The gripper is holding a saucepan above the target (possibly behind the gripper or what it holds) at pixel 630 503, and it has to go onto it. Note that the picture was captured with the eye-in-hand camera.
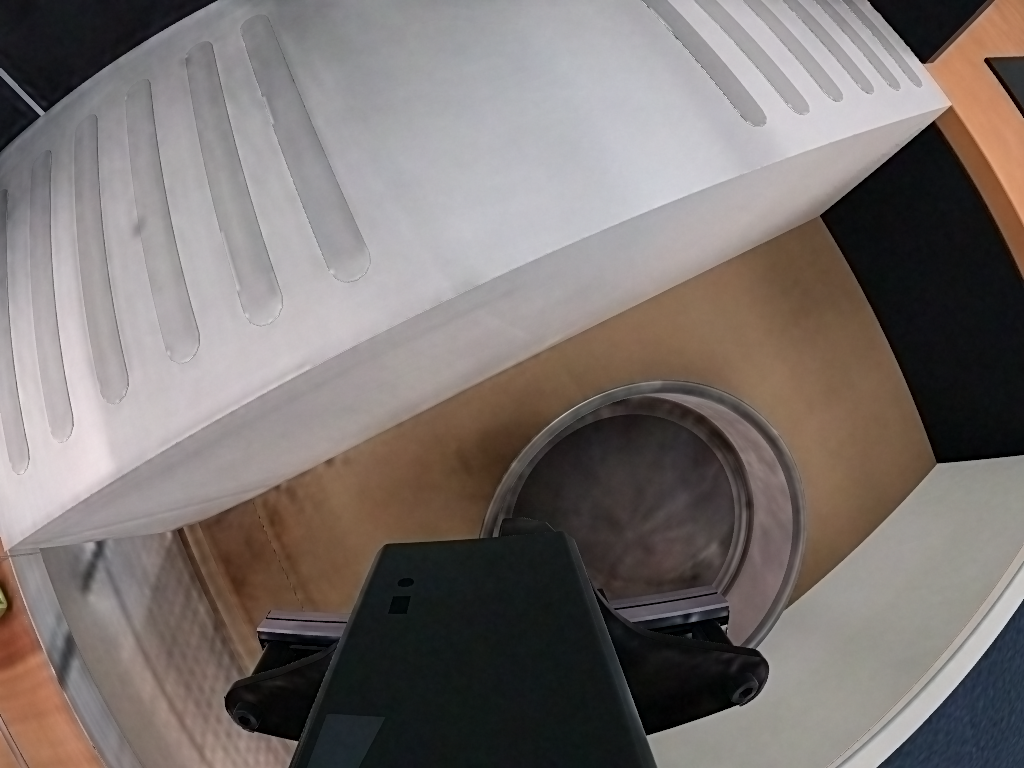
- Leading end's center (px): (628, 532)
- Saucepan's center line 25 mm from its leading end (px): (654, 557)
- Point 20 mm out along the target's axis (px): (646, 506)
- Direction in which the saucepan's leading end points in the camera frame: [-0.08, -0.01, 1.00]
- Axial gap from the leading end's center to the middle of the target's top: 31.2 mm
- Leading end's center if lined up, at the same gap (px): (657, 508)
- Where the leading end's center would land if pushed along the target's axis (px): (604, 523)
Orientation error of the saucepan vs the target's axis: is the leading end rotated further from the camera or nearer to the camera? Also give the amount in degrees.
Nearer, 4°
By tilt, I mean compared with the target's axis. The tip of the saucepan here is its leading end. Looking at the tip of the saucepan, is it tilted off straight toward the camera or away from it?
Toward
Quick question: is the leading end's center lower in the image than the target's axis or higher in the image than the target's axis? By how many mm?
Lower, 9.9 mm
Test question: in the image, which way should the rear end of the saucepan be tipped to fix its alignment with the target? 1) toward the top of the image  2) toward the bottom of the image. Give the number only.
1
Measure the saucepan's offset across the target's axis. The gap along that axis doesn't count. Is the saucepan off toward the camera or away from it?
toward
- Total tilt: 11°
